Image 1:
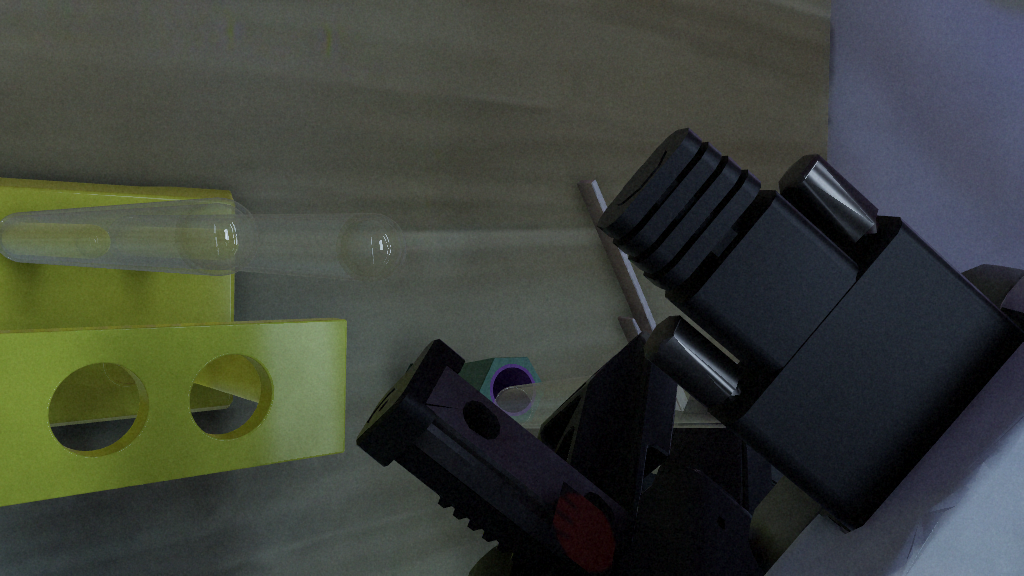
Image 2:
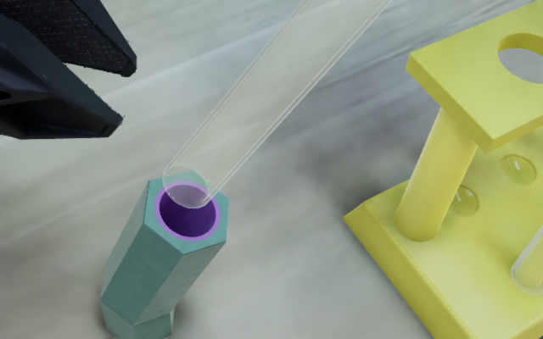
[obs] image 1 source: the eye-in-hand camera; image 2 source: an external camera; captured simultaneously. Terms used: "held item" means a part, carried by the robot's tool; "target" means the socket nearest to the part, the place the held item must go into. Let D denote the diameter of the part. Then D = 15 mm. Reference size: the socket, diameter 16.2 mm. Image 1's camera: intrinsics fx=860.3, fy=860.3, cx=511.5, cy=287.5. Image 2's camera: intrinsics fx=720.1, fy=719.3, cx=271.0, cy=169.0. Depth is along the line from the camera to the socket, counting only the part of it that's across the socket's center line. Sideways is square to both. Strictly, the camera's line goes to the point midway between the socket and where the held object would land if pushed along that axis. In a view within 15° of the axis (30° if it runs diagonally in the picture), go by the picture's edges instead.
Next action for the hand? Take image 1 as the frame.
Swing the part's back end 11 deg away from the camera, pivoting on its leading end. Move the part 6 mm up in the image and 2 mm away from the camera. Then guide it straight in.
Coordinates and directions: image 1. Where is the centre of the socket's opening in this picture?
(513,389)
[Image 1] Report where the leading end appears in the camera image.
(513,407)
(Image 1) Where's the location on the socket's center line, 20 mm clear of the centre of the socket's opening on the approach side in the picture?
(540,386)
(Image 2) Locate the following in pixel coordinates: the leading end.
(186,185)
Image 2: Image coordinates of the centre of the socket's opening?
(188,210)
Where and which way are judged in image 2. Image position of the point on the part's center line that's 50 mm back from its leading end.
(283,72)
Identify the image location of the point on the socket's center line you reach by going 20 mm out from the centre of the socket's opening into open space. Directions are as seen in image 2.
(211,174)
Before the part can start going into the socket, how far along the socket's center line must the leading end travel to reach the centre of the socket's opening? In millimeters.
3 mm
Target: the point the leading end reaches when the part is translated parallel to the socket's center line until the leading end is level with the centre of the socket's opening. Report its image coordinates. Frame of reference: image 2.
(183,190)
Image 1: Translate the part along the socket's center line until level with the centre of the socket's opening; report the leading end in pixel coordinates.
(510,407)
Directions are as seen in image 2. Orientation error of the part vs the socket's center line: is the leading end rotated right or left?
Left
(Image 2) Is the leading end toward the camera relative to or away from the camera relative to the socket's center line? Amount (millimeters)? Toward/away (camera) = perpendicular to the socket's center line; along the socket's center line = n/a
Away, 5 mm
